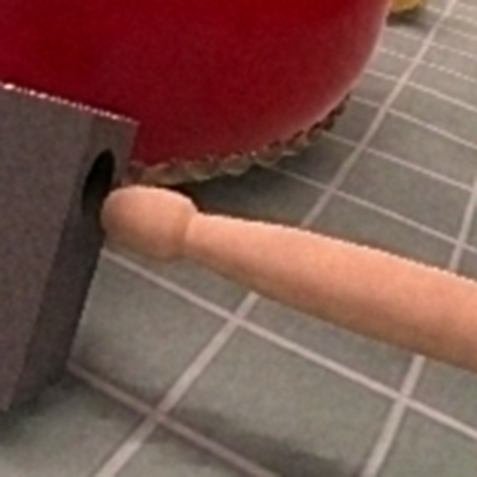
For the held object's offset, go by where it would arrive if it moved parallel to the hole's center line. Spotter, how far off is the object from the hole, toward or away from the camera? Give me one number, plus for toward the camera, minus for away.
-2.7 mm

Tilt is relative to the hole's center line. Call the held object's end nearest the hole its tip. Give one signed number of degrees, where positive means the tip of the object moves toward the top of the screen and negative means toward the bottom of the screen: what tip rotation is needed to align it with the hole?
1.8

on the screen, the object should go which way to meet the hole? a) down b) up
b

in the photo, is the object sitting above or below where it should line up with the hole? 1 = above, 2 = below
2

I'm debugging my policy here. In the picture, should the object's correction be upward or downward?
Upward
